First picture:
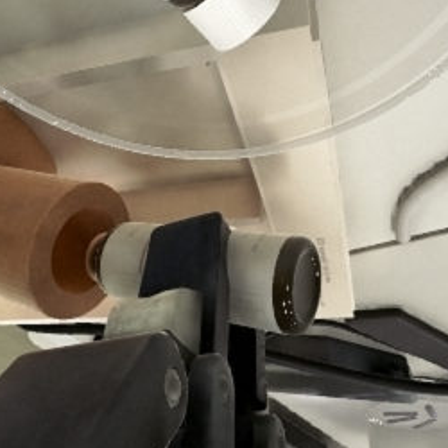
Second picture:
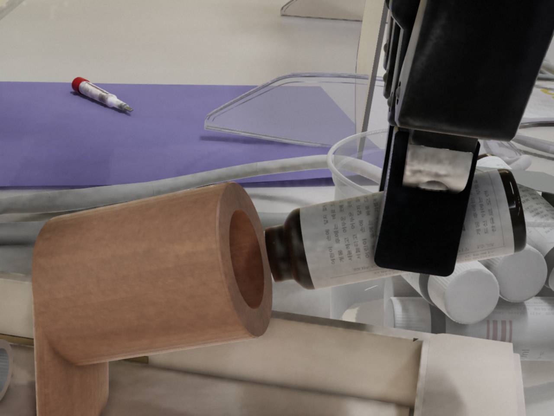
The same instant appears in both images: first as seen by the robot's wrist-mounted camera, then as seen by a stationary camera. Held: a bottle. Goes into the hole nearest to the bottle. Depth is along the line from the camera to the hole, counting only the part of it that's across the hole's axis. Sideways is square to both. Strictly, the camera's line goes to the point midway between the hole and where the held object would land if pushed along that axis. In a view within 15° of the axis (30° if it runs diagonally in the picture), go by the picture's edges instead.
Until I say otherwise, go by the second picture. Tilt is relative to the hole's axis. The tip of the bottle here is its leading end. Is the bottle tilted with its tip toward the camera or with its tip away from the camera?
It's tilted 8° with its tip toward the camera.
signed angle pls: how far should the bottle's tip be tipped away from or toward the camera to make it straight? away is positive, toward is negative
+8°
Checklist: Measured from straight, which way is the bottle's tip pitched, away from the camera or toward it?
The tip is pitched 8° toward the camera.
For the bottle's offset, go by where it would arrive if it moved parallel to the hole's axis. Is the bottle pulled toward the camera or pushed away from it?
pulled
